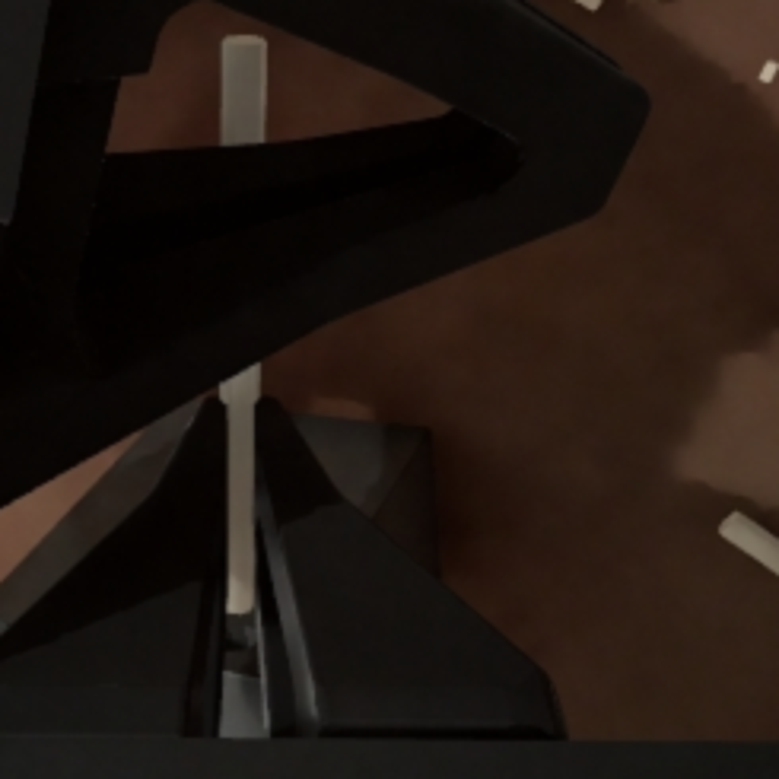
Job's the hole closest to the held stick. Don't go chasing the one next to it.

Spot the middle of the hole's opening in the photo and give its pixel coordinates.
[235, 638]
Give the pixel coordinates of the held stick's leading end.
[236, 606]
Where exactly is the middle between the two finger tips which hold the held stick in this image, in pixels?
[240, 430]
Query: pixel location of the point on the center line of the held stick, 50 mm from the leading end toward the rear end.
[241, 291]
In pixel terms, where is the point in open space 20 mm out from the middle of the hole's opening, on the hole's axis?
[216, 521]
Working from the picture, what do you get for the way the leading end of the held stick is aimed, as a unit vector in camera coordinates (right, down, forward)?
[0.02, 0.85, 0.53]
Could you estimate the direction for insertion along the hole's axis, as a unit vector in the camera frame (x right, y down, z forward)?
[0.16, 0.86, 0.48]
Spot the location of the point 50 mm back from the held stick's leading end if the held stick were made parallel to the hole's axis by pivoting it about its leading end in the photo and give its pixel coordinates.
[185, 287]
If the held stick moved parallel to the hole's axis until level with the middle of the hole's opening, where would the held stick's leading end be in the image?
[239, 620]
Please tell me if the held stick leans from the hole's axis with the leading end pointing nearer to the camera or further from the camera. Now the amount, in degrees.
Further, 3°
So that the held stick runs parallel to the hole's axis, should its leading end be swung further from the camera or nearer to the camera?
Nearer
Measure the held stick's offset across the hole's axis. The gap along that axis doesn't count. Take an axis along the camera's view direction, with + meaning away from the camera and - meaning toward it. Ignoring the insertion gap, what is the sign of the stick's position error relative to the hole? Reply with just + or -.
+
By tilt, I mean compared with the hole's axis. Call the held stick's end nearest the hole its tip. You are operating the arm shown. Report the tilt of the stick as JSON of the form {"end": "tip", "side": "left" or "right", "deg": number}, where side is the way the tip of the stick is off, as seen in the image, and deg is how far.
{"end": "tip", "side": "left", "deg": 8}
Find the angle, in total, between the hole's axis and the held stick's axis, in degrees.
8°
